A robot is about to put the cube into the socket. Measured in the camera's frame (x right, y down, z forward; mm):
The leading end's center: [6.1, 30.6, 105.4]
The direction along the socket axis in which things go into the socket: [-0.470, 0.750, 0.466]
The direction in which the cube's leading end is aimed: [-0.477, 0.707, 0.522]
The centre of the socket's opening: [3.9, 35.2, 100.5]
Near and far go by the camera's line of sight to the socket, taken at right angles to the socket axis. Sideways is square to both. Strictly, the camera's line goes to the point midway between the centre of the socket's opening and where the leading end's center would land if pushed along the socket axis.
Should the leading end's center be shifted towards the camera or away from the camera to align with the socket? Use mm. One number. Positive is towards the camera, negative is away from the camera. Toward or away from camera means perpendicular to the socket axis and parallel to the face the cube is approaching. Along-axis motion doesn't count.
6.4

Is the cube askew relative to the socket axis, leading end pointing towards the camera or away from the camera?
away

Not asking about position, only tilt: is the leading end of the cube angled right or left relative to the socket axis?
left
